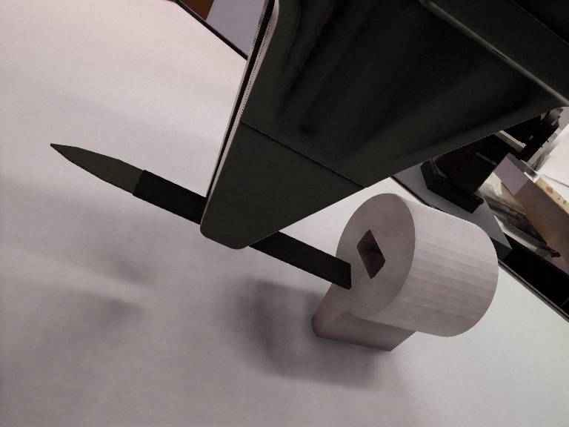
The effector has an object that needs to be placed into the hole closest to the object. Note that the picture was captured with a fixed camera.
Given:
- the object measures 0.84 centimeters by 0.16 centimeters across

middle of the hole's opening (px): (370, 253)
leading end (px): (350, 277)
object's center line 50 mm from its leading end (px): (178, 199)
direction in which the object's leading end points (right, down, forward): [0.86, 0.41, 0.30]
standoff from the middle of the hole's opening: 4.9 mm
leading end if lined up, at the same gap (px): (356, 249)
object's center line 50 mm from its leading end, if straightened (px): (171, 228)
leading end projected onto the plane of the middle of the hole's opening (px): (364, 280)
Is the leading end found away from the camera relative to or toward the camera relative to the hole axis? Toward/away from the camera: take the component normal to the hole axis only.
toward
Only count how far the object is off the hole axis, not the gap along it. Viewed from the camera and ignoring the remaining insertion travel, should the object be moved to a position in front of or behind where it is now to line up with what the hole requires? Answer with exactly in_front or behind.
behind
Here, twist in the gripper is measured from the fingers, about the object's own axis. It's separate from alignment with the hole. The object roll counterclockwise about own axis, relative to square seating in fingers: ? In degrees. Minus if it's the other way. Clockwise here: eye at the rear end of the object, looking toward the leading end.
-13
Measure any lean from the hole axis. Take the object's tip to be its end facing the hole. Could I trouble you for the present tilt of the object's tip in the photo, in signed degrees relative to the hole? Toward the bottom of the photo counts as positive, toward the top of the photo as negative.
+8°
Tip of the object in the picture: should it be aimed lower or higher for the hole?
higher
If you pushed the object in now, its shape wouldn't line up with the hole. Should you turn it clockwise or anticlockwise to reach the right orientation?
Turn it anticlockwise.
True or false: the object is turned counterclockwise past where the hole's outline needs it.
False
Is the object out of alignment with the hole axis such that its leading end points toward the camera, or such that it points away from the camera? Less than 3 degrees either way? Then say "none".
toward
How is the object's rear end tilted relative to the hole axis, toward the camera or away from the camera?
away
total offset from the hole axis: 7.7 mm
